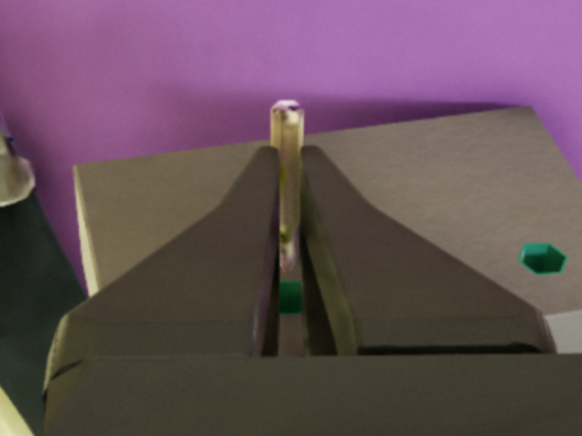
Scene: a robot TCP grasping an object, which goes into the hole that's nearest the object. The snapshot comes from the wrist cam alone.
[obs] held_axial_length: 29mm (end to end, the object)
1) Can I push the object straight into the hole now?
Not yet. Tilt the object's back end 7 deg closer to the camera, pivoting on its leading end. Shift the object 2 mm farther from the camera. Then push it straight in.
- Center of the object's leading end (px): [287, 270]
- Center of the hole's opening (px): [289, 297]
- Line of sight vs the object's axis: 55 deg
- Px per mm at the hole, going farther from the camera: 4.3
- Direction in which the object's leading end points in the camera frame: [-0.01, 0.84, 0.55]
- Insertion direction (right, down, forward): [-0.03, 0.76, 0.65]
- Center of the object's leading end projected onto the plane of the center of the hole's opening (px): [286, 306]
